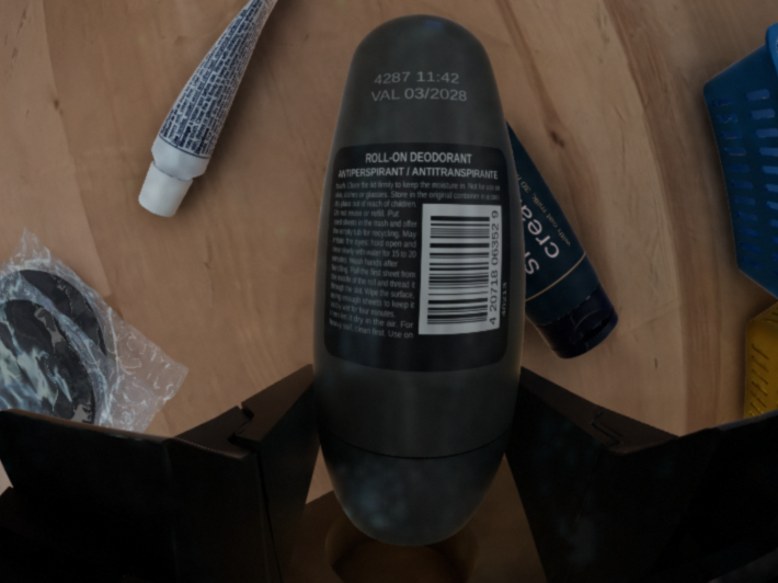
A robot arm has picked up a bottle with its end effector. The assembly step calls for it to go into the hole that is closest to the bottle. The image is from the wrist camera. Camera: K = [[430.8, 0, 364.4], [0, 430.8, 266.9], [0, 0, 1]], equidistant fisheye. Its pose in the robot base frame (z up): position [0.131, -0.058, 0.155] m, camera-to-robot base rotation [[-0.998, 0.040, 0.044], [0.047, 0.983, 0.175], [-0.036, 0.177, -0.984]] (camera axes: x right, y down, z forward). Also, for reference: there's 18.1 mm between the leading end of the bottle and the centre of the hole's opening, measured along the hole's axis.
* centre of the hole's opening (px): (403, 544)
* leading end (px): (408, 507)
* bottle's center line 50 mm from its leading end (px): (418, 320)
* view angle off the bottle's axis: 50°
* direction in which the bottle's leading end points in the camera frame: [0.00, 0.99, 0.15]
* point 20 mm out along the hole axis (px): (411, 493)
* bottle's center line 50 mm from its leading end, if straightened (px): (432, 322)
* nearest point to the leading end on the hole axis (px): (410, 499)
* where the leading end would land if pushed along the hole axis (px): (401, 552)

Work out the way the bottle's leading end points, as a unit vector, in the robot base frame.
[0.05, 1.00, 0.03]

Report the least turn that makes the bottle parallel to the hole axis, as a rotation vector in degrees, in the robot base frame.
[-2, 0, -3]

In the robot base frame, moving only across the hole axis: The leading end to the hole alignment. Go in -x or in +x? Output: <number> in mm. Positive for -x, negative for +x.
1

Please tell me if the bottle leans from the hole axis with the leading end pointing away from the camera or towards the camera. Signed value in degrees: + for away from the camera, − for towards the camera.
-1

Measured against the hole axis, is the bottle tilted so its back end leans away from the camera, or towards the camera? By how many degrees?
away, 1°

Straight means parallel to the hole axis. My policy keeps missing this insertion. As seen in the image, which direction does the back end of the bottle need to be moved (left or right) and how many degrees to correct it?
Right, 3 degrees

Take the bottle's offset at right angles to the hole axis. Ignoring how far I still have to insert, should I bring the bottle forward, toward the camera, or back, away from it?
I should bring it back.

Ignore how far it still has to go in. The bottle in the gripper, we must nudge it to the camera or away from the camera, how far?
Away from the camera, 3 mm.
